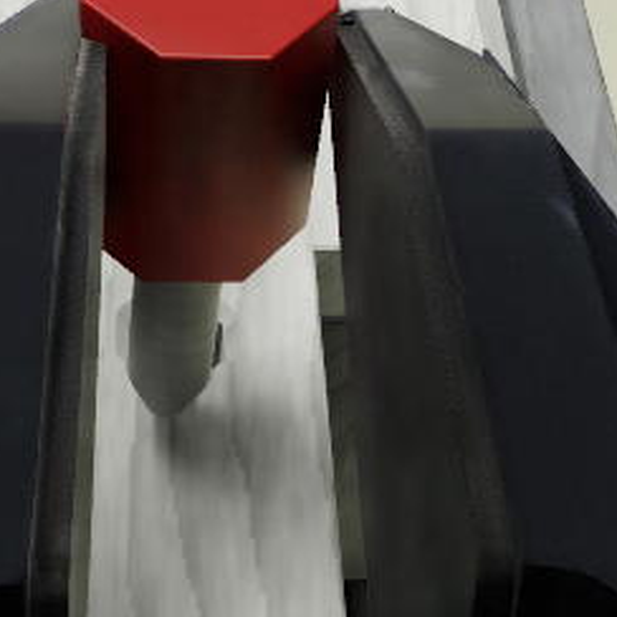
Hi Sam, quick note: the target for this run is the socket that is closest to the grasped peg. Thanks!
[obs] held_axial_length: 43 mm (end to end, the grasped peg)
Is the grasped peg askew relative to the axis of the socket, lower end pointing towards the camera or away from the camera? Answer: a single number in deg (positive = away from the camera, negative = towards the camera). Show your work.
If it were straight, the grasped peg would be seen about 33° from end-on
It's seen about 34° from end-on
Its rear end leans 34 - 33 = 1° away from the camera, so its lower end points towards the camera
Answer: -1
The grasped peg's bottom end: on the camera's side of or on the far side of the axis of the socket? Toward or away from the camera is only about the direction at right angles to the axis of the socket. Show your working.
Lower end at [165, 400], socket at [176, 333]
Gap along the axis ≈ 2.3 mm
Pushed straight in, it lands at [164, 419]
Its miss has a component of 86.8 px towards the camera
Scale that way ≈ 11.85 px/mm
Offset = 86.8 / 11.85 = 7.3 mm
Answer: camera's side
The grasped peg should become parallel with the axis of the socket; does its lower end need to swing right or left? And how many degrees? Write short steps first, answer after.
Lower end at [165, 400]
30 mm back along its center line: [194, 115]
If it were straight, that would be at [185, 121]
The difference has a component of 8.5 px right
At about 15.99 px/mm, that's 8.5 / 15.99 = 0.5 mm
Its rear end leans asin(0.5 / 30) = 1° that way, so its lower end points left
Answer: 1° right
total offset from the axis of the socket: 7.3 mm
